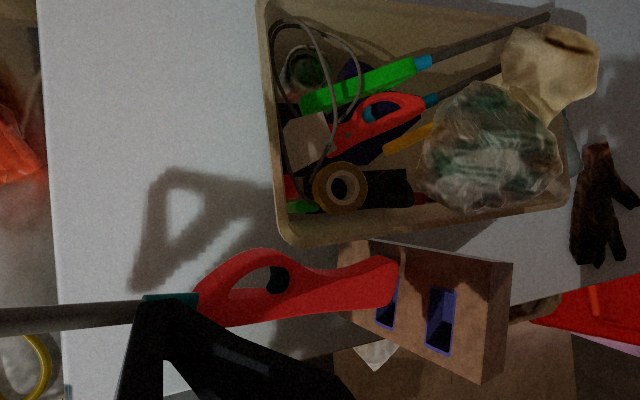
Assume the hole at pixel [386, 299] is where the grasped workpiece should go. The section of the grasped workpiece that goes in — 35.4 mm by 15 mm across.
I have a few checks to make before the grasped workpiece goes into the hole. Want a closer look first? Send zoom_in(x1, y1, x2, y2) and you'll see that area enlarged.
zoom_in(230, 160, 430, 360)
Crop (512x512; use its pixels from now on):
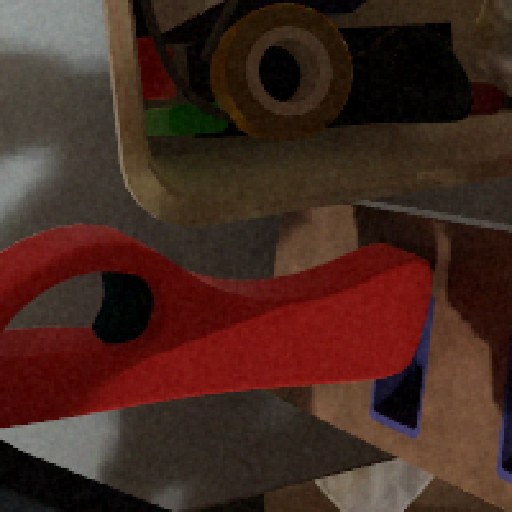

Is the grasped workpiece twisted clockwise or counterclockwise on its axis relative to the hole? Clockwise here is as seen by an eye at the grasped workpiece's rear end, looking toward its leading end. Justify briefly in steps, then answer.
Across its leading end, its midline runs from x=401, y=340 to x=416, y=273
Matched to the hole, that would run from x=404, y=341 to x=412, y=271
So it's rolled about 7° clockwise
Answer: Clockwise

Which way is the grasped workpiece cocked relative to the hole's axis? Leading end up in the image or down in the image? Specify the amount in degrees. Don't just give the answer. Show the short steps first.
Leading end at x=408, y=306
50 mm back along its center line: x=291, y=313
If it were straight, that would be at x=290, y=311
The difference has a component of 2.4 px down in the image
At about 4.05 px/mm, that's 2.4 / 4.05 = 0.6 mm
Its rear end leans asin(0.6 / 50) = 1° that way, so its leading end points up in the image
Answer: 1° up

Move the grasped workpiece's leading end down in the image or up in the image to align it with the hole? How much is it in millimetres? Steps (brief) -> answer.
Leading end at x=408, y=306, hole at x=401, y=358
Gap along the axis ≈ 0.2 mm
Pushed straight in, it lands at x=409, y=306
Its miss has a component of 50.9 px up in the image
Scale that way ≈ 3.52 px/mm
Offset = 50.9 / 3.52 = 14.5 mm
Answer: 14.5 mm down

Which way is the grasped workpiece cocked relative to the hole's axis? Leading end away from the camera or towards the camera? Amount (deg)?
0°

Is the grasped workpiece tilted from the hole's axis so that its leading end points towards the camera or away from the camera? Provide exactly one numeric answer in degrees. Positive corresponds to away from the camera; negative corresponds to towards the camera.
0

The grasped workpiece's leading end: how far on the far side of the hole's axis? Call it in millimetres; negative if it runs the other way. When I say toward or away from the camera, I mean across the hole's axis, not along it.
-5.4

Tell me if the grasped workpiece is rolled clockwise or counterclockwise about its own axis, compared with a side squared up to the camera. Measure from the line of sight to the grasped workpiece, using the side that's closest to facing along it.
Clockwise

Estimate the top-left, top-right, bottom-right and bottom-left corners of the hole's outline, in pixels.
x=387, y=290, x=431, y=303, x=416, y=430, x=372, y=410

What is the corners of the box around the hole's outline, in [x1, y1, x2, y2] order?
[372, 290, 431, 430]

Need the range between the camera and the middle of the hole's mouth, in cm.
24.0 cm

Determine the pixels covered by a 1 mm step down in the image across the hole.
3.6

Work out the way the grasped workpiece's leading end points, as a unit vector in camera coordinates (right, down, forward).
[0.76, 0.14, 0.64]

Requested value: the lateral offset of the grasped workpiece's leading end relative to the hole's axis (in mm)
15.4
